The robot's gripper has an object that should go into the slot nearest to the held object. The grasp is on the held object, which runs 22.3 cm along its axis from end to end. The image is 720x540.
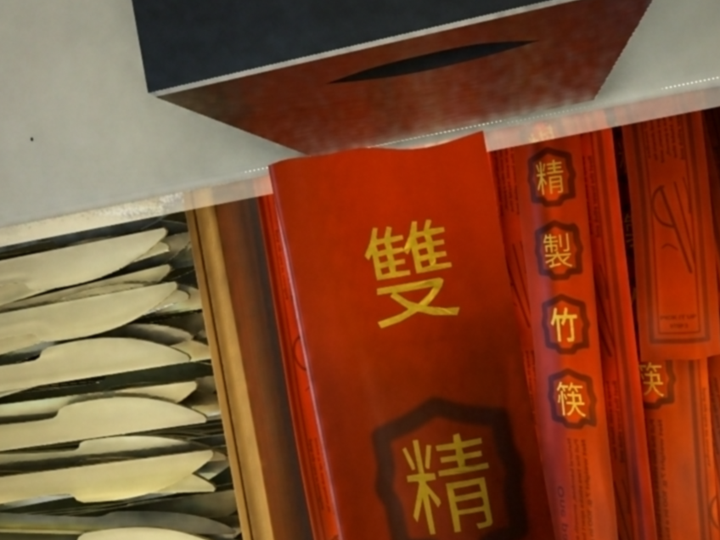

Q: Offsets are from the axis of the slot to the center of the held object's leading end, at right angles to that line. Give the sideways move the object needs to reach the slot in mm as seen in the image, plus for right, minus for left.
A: +9 mm
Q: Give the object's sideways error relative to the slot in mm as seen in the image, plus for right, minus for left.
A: -9 mm
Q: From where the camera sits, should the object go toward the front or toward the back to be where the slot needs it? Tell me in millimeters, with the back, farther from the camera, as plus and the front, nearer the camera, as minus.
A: +10 mm
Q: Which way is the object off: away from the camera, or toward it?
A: toward
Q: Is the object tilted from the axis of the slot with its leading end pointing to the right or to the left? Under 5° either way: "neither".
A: neither
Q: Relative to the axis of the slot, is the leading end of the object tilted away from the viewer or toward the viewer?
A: Toward
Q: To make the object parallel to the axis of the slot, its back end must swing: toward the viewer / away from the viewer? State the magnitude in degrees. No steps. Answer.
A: Toward, 4°
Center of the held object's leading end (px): (372, 143)
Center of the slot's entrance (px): (431, 61)
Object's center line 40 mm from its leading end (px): (430, 458)
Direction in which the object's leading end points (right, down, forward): [-0.18, -0.98, -0.05]
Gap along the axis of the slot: 11 mm
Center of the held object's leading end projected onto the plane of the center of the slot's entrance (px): (356, 54)
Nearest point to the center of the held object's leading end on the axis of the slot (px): (446, 141)
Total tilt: 4°
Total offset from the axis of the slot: 14 mm
